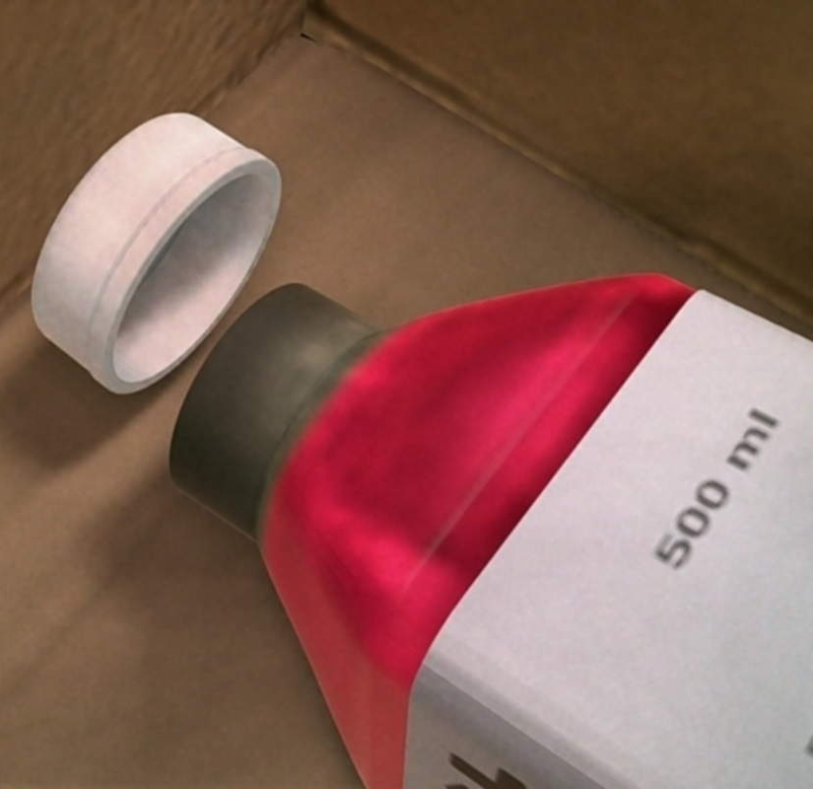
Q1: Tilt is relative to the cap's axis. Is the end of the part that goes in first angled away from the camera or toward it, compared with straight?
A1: away
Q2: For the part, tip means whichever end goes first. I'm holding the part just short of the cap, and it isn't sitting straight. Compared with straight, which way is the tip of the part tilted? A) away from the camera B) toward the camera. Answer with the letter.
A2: A
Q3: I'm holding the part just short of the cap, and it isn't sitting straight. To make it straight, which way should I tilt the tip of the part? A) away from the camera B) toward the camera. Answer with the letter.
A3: B
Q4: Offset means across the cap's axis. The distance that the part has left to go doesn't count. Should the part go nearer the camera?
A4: No
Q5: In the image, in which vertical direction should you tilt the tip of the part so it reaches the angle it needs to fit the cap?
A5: Up
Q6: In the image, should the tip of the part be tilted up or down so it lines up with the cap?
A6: up
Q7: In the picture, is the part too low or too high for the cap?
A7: It's too low in the picture.
